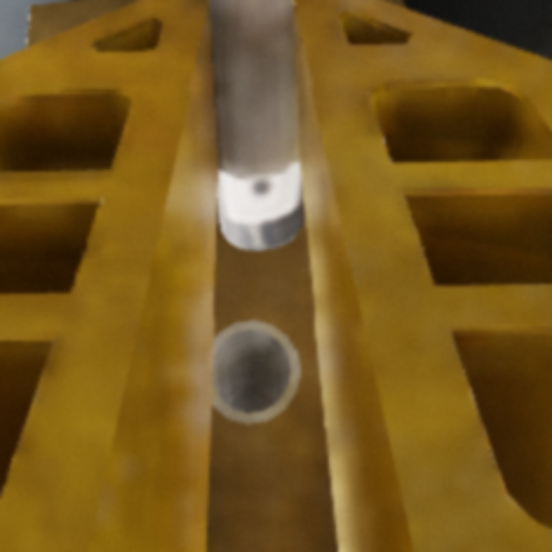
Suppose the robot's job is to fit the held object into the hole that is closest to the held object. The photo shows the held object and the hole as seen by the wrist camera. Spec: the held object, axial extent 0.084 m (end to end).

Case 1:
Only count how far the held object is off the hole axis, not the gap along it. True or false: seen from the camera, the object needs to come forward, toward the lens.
False

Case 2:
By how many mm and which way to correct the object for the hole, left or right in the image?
2.5 mm left

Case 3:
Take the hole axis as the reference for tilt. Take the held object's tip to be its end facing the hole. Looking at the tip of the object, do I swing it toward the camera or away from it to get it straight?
Away
